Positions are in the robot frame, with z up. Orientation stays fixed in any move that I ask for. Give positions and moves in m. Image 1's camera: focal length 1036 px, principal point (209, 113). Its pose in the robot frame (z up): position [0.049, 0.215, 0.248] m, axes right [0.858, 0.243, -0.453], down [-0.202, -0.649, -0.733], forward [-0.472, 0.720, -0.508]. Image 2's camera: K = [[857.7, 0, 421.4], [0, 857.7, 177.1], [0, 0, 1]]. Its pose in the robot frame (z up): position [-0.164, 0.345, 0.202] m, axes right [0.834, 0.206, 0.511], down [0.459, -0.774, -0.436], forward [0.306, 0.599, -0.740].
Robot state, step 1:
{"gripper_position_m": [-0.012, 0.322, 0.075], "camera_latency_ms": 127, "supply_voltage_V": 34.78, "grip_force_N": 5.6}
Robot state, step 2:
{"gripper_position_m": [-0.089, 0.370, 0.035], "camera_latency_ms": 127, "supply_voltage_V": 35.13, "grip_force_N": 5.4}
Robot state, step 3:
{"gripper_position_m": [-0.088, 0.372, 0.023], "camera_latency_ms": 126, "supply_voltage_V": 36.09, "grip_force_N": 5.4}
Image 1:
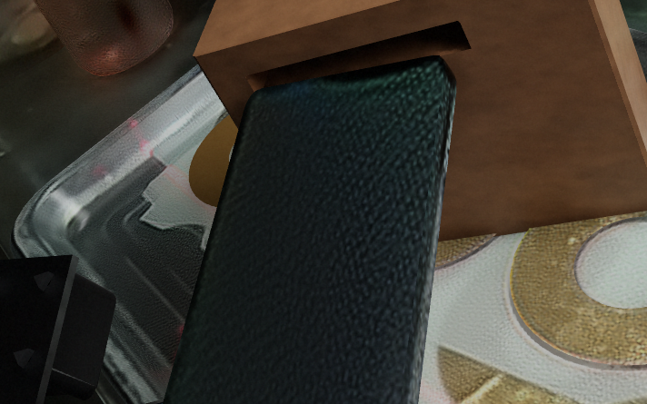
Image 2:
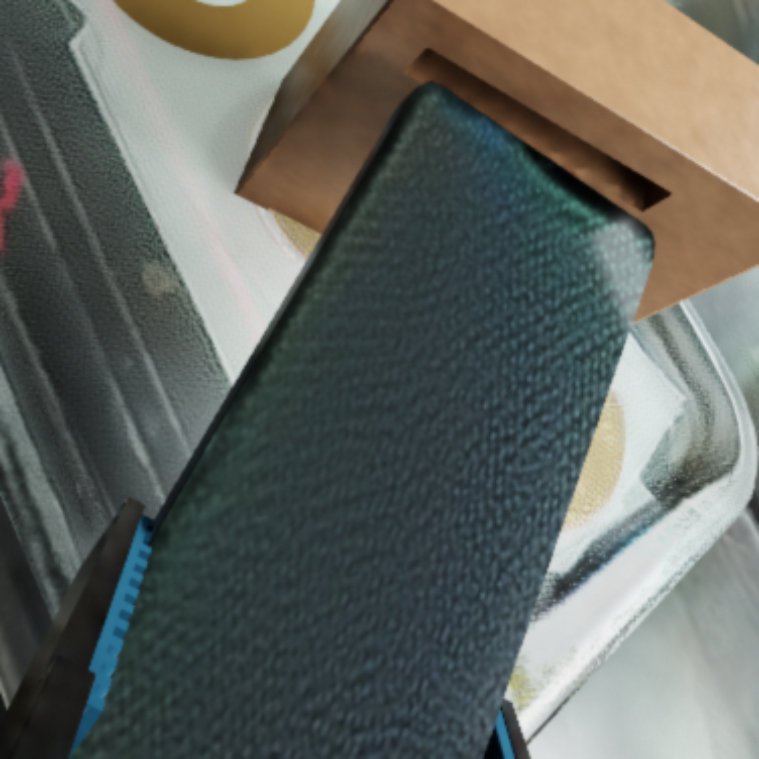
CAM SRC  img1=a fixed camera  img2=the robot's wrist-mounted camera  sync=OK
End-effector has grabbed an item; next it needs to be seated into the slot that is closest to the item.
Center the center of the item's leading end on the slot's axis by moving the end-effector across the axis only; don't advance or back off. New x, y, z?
[-0.088, 0.372, 0.023]
